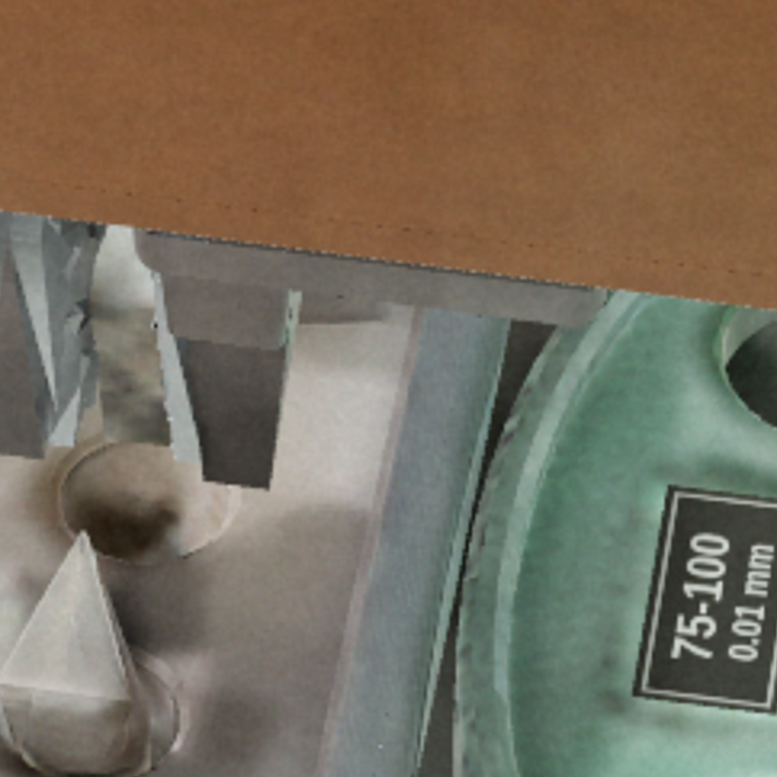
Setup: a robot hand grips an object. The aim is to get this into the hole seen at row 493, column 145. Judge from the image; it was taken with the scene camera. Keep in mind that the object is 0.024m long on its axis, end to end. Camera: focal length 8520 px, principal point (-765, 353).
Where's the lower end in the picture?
(154, 403)

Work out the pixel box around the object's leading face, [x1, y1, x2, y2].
[104, 359, 203, 448]

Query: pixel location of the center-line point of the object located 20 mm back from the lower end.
(142, 286)

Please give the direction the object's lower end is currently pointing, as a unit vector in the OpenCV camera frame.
[0.14, 0.39, 0.91]

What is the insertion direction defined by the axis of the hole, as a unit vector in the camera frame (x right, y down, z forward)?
[0.08, 0.68, 0.73]

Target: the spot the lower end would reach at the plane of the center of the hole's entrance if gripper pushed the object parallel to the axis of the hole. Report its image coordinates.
(154, 557)

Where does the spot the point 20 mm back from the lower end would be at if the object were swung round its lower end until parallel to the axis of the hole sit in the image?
(154, 200)

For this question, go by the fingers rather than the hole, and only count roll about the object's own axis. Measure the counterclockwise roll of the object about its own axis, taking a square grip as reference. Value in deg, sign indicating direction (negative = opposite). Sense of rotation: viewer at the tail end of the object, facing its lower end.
1.9

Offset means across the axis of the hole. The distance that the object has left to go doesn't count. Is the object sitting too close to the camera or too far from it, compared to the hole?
Too close

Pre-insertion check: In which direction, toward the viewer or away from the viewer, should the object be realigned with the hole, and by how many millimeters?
Away from the viewer, 6.0 mm

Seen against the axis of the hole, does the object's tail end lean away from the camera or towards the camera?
Towards

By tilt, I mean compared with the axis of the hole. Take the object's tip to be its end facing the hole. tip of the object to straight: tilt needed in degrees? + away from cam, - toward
-19.8°

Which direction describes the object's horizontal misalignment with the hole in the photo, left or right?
Right

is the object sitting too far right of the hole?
yes
